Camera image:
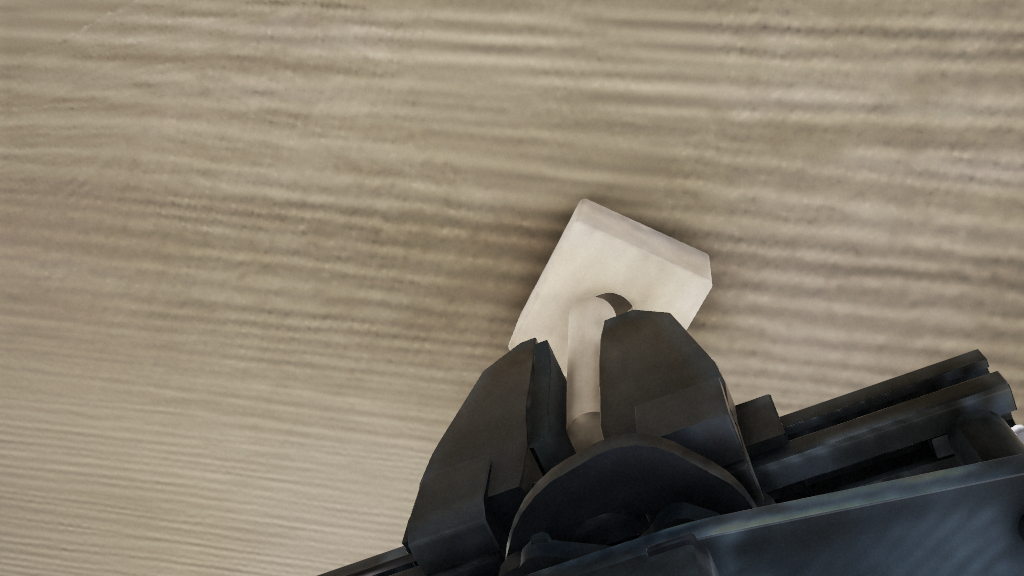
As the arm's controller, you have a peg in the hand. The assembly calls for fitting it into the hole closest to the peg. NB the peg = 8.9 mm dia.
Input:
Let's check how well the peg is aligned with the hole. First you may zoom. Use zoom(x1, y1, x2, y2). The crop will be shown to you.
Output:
zoom(530, 270, 680, 420)
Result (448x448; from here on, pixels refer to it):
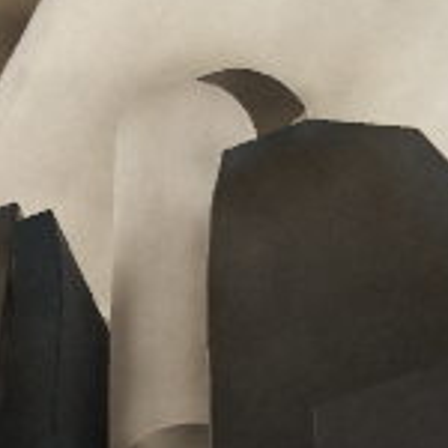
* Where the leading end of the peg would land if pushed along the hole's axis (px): [186, 139]

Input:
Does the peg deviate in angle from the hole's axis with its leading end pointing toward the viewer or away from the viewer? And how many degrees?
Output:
Toward, 0.2°
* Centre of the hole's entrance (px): [237, 143]
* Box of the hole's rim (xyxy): [162, 71, 314, 214]
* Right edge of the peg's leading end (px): [255, 151]
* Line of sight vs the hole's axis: 21.9°
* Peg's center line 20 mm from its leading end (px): [189, 274]
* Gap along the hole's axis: 0 mm
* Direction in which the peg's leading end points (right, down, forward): [0.07, -0.36, 0.93]
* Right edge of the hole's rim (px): [313, 157]

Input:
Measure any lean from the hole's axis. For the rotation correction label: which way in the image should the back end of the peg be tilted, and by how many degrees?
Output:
Left, 4.9°

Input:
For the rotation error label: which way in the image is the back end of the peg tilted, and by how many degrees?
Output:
Right, 4.9°
